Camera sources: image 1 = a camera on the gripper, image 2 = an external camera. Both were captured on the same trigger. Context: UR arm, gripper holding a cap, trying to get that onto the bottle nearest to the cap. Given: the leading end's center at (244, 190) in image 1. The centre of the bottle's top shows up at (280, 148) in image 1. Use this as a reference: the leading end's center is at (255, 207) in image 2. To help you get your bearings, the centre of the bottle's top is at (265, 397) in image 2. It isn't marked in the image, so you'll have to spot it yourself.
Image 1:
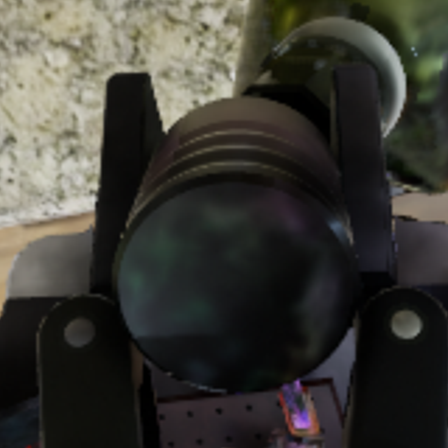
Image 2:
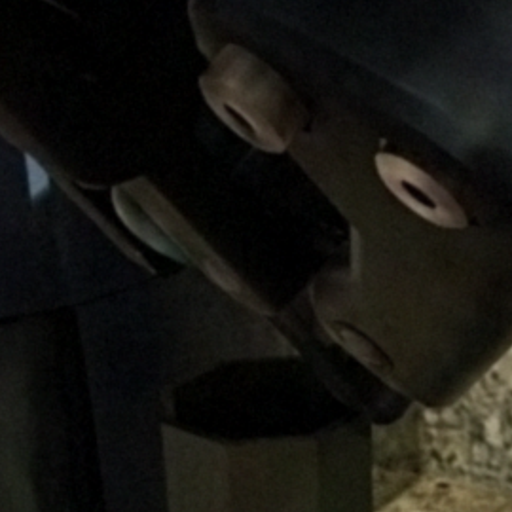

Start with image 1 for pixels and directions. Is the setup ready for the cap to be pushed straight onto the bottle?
Not yet. Swing the cap's tail end 15° left, pivoting on its leading end. Then push it straight on.
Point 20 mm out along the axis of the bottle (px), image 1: (249, 184)
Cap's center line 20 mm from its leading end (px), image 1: (240, 243)
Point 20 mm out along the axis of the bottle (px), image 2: (256, 233)
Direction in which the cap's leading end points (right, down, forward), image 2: [-0.20, 0.76, 0.62]
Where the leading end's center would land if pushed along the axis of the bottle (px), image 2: (265, 397)
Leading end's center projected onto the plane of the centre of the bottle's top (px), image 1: (280, 147)

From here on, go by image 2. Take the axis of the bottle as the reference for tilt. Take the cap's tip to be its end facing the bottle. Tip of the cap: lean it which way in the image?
Right

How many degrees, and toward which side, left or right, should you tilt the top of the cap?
10 degrees, left

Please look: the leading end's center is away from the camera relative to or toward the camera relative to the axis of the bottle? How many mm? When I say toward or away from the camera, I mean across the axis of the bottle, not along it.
0 mm
